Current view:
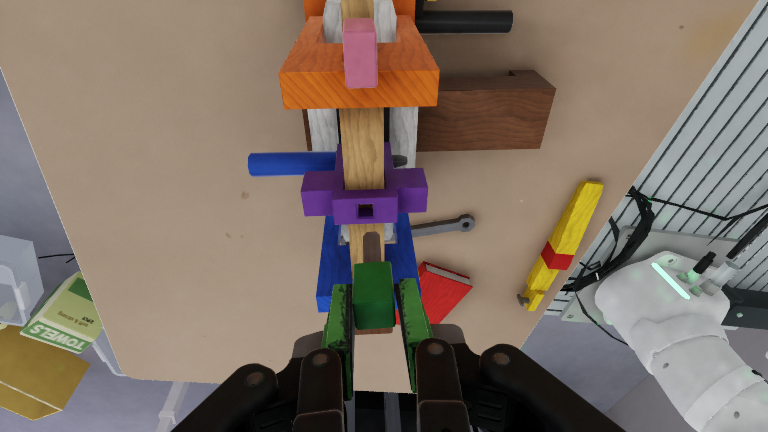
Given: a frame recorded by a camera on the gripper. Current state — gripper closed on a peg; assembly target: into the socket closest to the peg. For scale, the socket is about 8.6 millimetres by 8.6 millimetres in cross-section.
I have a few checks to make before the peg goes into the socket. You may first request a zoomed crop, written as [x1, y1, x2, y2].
[300, 160, 430, 290]
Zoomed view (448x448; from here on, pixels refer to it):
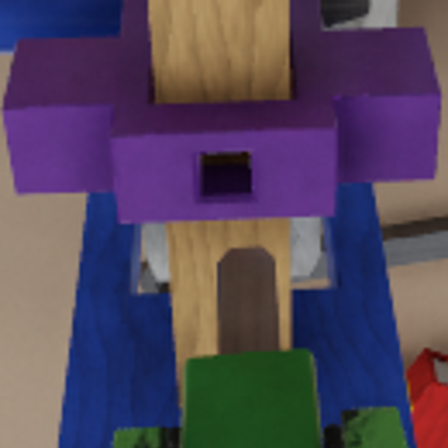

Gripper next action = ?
Tilt the peg's tail end 4° farther from the camera, pivoting on its leading end. Roll it 3° clockwise, as seen from its tail end. Shift the peg 3.0 mm left and 5.4 mm farther from the camera. Then guide it straight in.
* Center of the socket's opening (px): (225, 177)
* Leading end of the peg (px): (247, 260)
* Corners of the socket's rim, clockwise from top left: (195, 154), (253, 153), (254, 199), (198, 201)
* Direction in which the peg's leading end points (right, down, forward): [-0.05, -0.55, 0.83]
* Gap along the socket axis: 27.3 mm
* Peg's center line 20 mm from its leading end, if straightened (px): (251, 359)
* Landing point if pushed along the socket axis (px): (243, 149)
